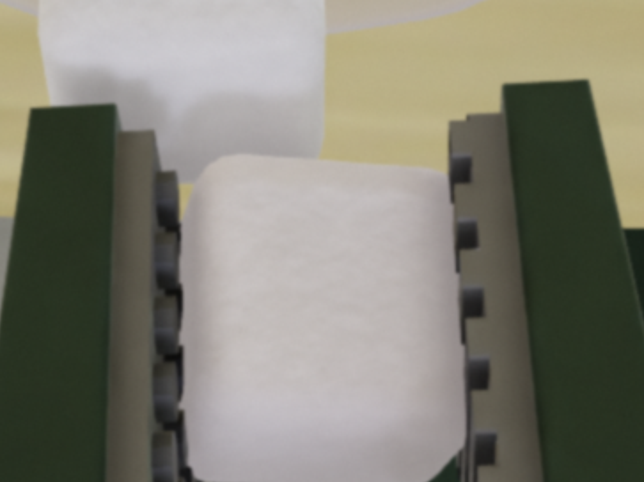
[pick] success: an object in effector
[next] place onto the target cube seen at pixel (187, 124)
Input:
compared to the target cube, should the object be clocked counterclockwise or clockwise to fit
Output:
counterclockwise

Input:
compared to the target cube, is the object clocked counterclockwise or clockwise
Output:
clockwise

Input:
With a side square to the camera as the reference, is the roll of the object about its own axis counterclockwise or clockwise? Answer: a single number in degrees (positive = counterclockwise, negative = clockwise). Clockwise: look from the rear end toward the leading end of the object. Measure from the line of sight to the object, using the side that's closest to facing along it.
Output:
-13

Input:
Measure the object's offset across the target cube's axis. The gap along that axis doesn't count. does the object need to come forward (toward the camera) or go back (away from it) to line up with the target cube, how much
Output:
forward, 2.7 mm

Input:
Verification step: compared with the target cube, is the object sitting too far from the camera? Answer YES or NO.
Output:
YES

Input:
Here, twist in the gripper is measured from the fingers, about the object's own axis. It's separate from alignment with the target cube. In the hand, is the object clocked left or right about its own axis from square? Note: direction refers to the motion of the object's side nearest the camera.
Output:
right

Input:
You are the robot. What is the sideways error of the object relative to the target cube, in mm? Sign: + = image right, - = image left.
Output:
+7.5 mm

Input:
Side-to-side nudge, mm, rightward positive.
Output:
-7.5 mm

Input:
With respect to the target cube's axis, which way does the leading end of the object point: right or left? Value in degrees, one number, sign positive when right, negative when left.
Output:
0

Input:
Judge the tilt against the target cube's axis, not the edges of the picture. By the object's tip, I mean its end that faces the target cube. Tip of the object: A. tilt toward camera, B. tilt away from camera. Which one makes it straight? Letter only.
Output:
B

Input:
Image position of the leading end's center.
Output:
[317, 196]

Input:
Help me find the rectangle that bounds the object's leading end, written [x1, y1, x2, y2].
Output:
[169, 136, 475, 249]

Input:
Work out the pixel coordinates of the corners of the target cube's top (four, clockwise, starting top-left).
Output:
[45, 46], [318, 40], [314, 193], [68, 199]

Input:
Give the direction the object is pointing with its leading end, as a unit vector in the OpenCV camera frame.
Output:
[-0.03, -0.89, 0.46]

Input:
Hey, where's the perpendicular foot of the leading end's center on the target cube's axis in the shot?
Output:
[187, 173]

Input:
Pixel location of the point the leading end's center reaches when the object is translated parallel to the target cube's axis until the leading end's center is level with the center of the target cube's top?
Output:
[315, 147]
